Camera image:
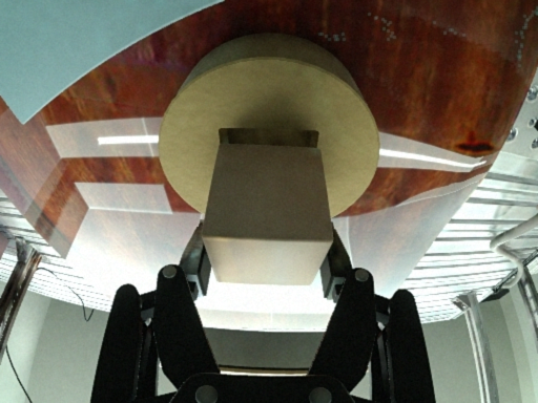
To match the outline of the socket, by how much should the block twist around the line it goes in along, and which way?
Anticlockwise, 1.7°.
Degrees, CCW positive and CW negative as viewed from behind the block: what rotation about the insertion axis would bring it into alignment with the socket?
1.7°
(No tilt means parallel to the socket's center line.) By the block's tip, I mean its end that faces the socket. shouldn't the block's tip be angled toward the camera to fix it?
no
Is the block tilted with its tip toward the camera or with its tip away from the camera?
It's tilted 4.3° with its tip toward the camera.
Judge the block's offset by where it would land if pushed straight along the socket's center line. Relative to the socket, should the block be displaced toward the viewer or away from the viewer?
Toward the viewer
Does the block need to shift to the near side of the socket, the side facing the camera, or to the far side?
near
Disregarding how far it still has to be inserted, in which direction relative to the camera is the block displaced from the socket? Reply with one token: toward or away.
away
